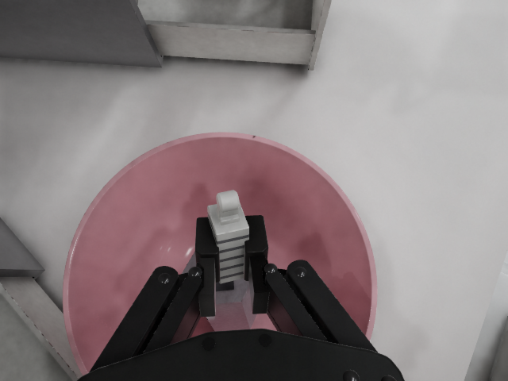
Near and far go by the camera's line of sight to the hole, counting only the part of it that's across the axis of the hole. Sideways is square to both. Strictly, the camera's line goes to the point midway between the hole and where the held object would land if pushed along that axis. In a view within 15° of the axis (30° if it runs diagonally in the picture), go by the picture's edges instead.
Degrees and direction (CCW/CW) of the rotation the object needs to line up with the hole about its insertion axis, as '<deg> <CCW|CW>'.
13 CW
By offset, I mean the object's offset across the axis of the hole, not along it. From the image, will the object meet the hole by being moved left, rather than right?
Yes
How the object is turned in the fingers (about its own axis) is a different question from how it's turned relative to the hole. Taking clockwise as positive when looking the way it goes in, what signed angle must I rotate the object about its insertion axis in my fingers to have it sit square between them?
13°
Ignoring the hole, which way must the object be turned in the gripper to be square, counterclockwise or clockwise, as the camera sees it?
It must be turned clockwise in the gripper.
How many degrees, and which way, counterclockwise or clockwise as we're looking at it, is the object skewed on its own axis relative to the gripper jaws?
13 degrees counterclockwise
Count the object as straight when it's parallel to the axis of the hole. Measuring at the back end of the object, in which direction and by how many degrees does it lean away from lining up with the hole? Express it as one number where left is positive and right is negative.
-10°
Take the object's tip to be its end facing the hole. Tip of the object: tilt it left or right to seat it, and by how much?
Right by 10°
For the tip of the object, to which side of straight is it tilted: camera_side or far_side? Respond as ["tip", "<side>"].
["tip", "camera_side"]
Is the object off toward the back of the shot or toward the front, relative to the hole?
Toward the front
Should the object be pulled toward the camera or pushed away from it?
pushed
